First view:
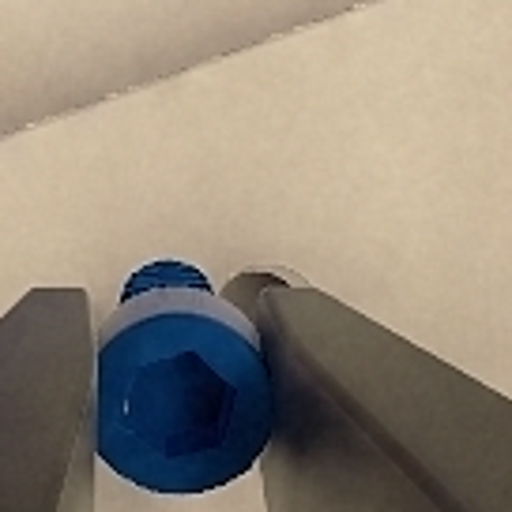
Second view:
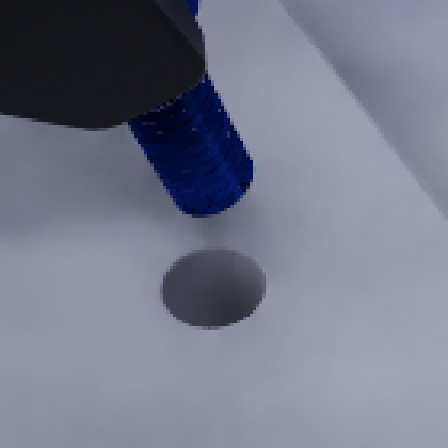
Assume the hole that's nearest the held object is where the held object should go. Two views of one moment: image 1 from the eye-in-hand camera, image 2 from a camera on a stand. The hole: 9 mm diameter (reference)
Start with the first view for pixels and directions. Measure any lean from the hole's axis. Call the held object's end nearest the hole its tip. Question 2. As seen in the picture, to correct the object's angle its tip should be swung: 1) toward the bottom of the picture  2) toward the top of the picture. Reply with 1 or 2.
1
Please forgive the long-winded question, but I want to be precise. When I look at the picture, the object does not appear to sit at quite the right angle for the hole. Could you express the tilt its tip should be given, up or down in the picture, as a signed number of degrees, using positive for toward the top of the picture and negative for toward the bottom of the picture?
-15°
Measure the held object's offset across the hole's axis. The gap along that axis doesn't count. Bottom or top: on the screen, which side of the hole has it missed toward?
top
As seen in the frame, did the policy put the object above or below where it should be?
Above
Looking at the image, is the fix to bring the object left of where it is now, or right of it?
The fix is to bring it right.
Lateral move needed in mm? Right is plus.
8.6 mm
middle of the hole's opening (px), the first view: (267, 317)
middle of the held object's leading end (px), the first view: (167, 305)
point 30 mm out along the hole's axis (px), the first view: (301, 314)
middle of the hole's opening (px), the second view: (213, 285)
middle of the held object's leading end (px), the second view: (213, 181)
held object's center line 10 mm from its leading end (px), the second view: (172, 107)
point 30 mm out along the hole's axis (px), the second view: (174, 21)
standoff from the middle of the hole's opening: 0.0045 m
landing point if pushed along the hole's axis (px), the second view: (217, 214)
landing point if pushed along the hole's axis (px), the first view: (167, 306)
